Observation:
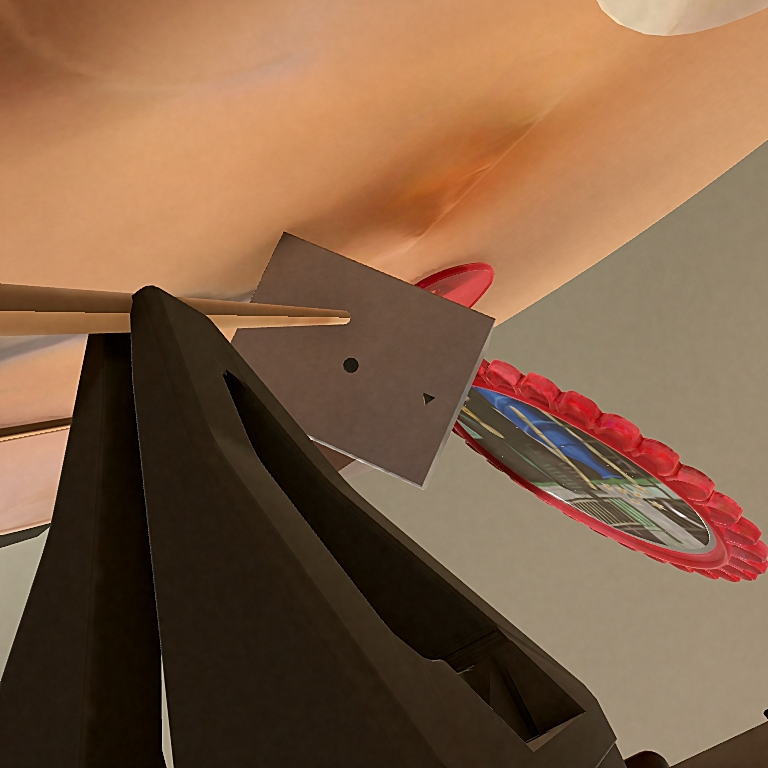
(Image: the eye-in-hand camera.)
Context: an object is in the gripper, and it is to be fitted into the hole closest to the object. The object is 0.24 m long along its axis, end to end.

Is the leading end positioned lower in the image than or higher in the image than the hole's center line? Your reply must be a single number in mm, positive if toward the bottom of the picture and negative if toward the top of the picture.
-8.1

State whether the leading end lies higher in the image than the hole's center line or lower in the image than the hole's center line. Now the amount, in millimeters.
8.1 mm higher

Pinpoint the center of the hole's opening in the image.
[350, 365]

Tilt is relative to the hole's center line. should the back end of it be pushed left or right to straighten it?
right

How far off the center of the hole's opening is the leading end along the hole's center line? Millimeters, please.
Hard to tell from nearly end-on: about 26 to 52 mm. A look from the side would settle it.

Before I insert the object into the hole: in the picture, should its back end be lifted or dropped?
Lifted

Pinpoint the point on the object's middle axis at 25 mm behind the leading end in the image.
[321, 316]

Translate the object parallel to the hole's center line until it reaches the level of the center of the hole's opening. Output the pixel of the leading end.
[356, 340]

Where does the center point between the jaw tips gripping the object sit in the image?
[149, 316]

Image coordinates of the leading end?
[343, 317]

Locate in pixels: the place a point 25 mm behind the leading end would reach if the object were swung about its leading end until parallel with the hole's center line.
[331, 293]
